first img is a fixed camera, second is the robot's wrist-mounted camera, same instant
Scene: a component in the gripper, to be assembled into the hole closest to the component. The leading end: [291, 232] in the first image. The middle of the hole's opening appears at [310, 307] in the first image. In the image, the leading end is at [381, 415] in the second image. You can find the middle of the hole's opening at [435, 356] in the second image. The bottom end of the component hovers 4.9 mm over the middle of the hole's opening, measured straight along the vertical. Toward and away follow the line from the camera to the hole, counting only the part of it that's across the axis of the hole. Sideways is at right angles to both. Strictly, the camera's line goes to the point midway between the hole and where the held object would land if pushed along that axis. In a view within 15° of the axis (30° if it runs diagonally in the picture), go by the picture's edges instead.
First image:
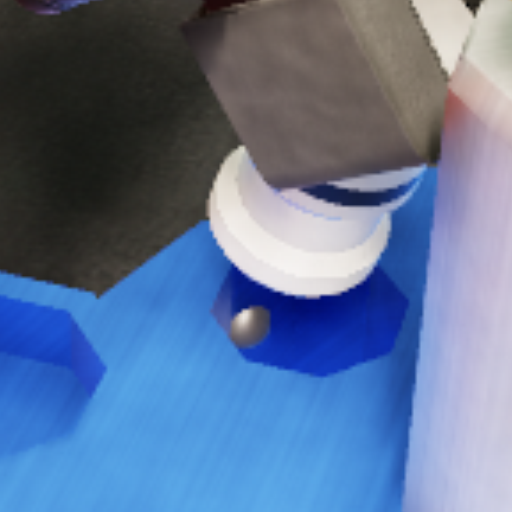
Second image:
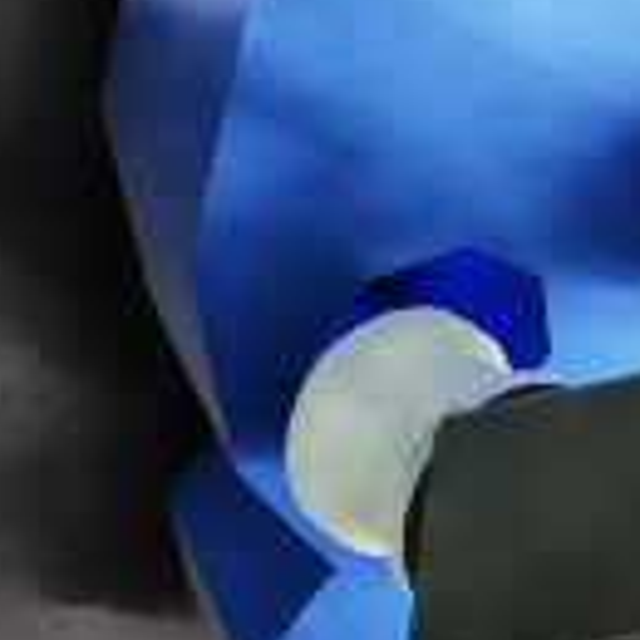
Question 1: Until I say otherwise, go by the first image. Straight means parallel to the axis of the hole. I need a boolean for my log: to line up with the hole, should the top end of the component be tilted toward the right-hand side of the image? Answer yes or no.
no
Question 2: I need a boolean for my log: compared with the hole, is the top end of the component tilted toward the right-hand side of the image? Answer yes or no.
yes
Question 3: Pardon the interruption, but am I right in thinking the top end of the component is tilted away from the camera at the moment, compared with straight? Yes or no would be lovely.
No
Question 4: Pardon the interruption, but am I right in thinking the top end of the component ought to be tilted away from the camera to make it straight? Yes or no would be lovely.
Yes
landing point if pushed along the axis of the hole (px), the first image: [289, 268]
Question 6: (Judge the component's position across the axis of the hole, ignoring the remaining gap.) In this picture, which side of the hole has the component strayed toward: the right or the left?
It has strayed toward the left.
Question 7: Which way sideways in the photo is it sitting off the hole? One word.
left
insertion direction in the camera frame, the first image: [-0.07, 0.76, 0.64]
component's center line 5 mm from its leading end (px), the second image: [421, 442]
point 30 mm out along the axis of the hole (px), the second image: [606, 627]
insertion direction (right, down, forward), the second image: [-0.42, -0.54, 0.73]
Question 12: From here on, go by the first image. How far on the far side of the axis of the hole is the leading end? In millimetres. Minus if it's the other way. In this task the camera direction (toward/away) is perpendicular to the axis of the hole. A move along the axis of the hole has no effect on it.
5.7
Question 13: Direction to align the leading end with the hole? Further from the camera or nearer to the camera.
nearer
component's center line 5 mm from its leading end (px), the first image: [305, 201]
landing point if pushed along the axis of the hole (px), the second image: [358, 375]
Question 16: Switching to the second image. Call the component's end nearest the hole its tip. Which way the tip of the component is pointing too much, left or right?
It points too much to the left.
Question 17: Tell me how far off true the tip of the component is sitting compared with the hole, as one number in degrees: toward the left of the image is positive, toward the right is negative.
17°
